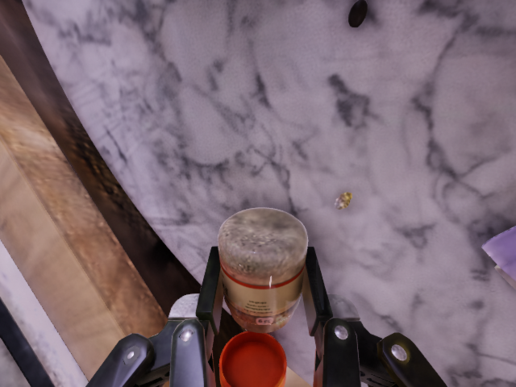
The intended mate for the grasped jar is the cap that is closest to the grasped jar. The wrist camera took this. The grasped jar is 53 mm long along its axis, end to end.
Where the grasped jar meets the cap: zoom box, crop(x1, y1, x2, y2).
crop(180, 147, 420, 387)
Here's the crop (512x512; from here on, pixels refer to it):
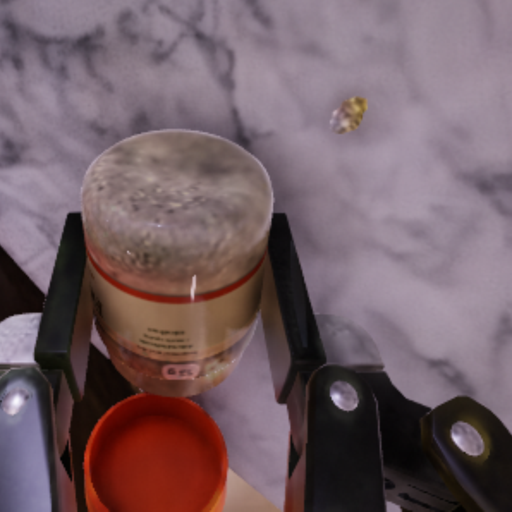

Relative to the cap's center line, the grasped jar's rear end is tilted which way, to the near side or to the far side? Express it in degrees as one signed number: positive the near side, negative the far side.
12

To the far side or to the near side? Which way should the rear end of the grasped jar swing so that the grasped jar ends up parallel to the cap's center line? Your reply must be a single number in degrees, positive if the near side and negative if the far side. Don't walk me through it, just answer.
-12

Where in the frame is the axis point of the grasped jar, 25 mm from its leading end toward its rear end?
(175, 259)

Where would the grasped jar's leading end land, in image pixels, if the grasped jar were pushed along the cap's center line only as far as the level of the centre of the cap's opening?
(173, 447)

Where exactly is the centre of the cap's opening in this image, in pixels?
(156, 452)

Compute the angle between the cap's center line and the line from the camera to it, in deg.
38°

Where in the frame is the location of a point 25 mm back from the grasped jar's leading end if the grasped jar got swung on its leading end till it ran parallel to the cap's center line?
(175, 246)

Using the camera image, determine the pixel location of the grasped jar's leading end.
(174, 325)

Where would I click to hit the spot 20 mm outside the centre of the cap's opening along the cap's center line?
(156, 397)

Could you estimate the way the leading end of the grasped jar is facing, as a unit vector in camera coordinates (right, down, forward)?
[0.00, 0.91, 0.42]

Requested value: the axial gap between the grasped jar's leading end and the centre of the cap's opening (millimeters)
44 mm

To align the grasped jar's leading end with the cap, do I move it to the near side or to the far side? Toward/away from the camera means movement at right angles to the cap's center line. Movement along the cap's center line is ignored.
Near side

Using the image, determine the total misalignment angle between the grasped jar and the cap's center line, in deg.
12°
